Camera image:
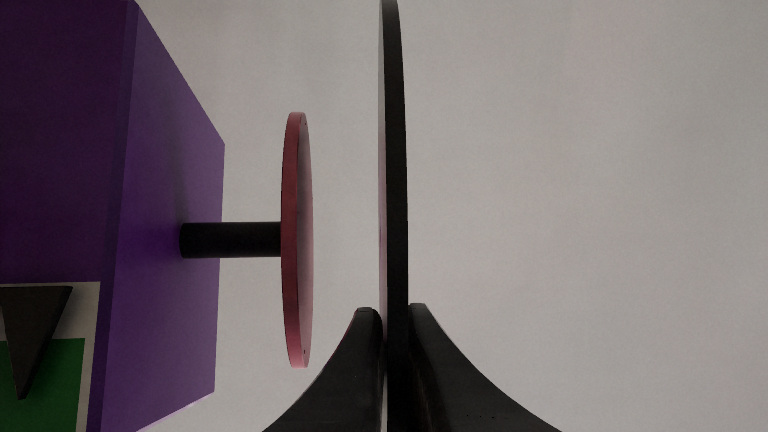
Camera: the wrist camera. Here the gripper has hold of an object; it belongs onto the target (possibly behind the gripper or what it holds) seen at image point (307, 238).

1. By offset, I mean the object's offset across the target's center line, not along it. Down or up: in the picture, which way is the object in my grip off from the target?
up
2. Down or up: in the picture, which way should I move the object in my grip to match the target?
down
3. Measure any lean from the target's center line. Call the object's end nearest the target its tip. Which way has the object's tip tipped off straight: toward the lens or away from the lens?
Away from the lens, by 4.2°.
